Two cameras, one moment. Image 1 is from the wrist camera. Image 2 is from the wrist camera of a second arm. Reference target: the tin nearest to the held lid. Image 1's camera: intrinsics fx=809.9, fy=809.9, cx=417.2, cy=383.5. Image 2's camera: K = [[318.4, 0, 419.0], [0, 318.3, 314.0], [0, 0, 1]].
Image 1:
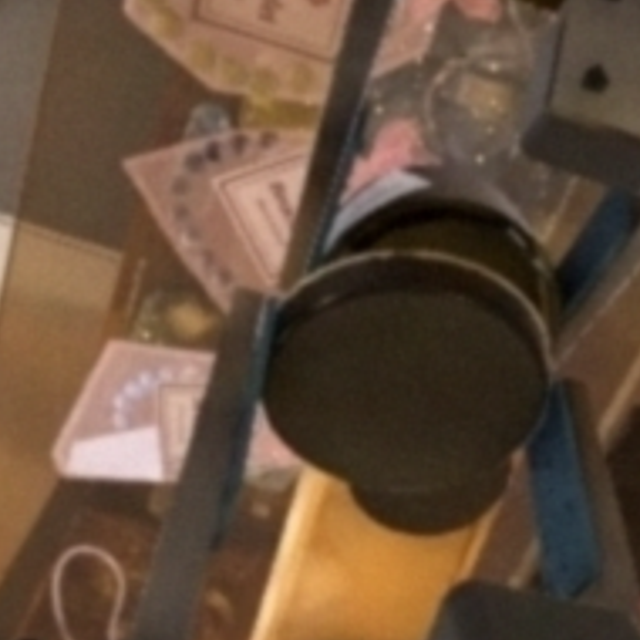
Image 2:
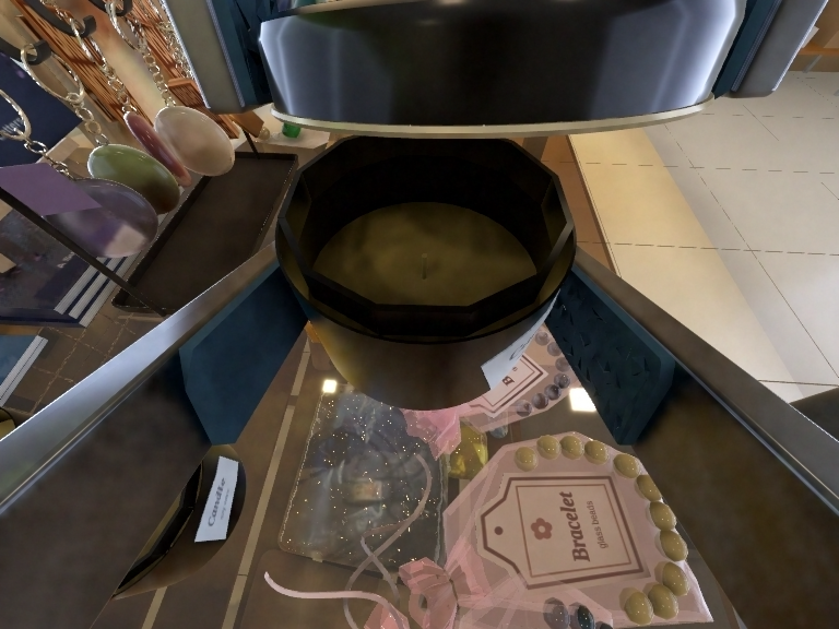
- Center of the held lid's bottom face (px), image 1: [404, 370]
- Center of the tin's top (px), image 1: [440, 329]
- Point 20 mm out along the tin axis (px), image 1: [449, 364]
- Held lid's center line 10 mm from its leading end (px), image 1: [404, 400]
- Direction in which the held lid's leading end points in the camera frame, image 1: [-0.01, -0.69, 0.72]
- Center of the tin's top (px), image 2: [425, 195]
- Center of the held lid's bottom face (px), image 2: [473, 96]
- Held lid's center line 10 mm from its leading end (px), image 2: [478, 19]
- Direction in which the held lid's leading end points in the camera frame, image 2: [0.03, 0.77, 0.64]
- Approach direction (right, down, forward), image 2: [0.00, 0.54, 0.84]
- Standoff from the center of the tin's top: 15.6 mm
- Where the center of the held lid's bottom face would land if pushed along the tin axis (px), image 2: [463, 177]
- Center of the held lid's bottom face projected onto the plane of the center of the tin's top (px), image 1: [401, 343]
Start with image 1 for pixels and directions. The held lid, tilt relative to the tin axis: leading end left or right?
Right
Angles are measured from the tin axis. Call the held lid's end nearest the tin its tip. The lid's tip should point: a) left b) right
a
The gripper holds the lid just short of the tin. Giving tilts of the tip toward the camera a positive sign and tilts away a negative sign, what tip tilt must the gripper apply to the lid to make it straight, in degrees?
-16°
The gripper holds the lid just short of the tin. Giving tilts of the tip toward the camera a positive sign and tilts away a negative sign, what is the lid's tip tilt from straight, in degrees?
+16°
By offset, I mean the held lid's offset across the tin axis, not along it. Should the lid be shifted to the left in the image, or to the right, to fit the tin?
It should be shifted to the right.
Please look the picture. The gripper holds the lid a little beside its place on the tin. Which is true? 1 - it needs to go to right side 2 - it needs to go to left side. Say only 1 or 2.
1
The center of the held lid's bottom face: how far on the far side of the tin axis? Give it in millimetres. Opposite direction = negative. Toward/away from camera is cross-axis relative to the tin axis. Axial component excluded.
+1.6
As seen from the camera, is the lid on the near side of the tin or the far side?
far
